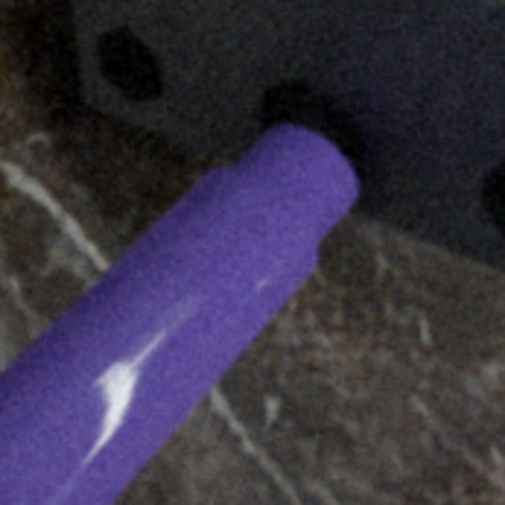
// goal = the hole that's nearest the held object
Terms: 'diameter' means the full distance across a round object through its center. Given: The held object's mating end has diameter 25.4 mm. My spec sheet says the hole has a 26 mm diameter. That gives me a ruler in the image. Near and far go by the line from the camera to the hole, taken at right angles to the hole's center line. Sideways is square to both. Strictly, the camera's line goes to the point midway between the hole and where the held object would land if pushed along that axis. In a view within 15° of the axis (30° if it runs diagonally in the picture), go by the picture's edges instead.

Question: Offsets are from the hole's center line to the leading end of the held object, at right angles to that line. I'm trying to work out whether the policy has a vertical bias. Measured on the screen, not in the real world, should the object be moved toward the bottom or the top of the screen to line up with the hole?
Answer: Top
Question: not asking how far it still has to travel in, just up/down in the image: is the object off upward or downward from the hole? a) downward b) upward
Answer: a
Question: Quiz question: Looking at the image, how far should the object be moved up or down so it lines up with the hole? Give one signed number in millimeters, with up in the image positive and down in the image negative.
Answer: +7.2 mm
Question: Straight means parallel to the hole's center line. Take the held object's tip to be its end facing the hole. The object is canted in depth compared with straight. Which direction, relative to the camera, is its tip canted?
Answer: Toward the camera
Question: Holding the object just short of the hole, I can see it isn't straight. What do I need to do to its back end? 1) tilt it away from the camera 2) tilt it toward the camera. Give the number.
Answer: 2
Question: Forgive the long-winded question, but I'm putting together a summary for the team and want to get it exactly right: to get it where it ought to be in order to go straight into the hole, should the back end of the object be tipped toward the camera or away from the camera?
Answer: Toward
